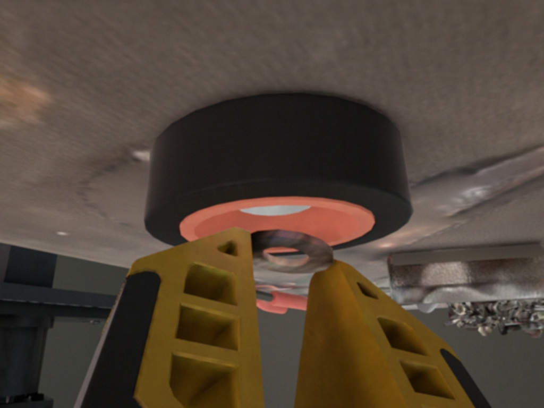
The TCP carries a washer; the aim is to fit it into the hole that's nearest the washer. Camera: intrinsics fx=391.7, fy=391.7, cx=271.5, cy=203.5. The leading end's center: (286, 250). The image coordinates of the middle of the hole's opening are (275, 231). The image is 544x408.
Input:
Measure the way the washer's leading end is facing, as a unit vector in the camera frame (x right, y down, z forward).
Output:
[0.13, -0.86, 0.49]
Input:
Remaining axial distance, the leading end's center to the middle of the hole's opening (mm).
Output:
4.1 mm
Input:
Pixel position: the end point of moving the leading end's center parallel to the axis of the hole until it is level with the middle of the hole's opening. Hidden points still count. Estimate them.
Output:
(285, 236)
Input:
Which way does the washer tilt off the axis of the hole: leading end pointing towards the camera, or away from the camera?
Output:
away
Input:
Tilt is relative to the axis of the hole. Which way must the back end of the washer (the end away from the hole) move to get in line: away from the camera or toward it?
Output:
Away from the camera
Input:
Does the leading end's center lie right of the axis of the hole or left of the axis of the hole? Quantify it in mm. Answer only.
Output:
3.0 mm right
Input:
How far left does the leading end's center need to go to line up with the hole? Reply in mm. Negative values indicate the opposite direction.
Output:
3.0
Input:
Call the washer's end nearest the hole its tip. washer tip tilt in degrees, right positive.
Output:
8
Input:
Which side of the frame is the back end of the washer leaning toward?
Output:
Left
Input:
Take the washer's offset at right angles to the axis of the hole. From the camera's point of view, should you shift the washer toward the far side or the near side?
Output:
The near side
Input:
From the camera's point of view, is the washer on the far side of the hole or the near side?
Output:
The far side
